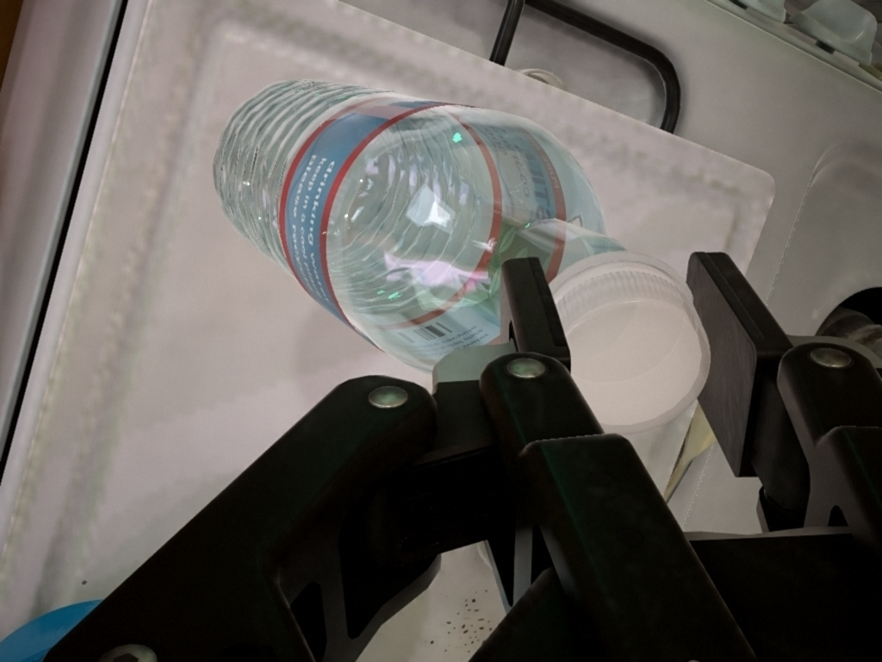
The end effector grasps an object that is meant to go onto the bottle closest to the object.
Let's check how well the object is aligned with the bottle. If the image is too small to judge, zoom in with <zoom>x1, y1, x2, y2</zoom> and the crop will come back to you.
<zoom>440, 170, 800, 530</zoom>
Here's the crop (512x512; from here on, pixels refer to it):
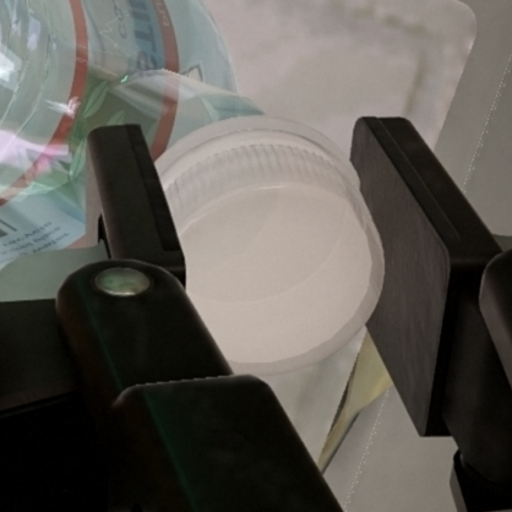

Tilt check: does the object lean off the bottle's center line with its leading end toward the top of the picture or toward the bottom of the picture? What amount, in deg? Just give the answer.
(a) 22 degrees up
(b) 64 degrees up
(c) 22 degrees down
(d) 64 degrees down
a

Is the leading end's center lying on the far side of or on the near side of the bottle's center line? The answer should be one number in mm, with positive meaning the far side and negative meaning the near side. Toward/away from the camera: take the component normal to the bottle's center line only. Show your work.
Leading end at (246, 220), bottle at (206, 183)
Gap along the axis ≈ 15.6 mm
Pushed straight on, it lands at (178, 189)
Its miss has a component of 23.5 px to the near side
Scale that way ≈ 6.18 px/mm
Offset = 23.5 / 6.18 = 3.8 mm
Answer: -3.8

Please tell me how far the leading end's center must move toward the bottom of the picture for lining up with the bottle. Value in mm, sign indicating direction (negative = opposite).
-2.2

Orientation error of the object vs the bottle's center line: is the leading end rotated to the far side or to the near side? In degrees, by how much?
Far side, 15 degrees

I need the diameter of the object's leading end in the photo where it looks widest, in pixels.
236 px

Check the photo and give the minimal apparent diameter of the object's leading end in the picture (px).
197 px

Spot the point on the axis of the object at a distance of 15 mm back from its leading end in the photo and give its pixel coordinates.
(269, 286)

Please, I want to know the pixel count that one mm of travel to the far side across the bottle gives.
6.1

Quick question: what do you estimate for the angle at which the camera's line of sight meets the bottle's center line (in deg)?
36 degrees

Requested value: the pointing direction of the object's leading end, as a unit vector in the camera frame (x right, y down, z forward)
[-0.02, -0.51, 0.86]
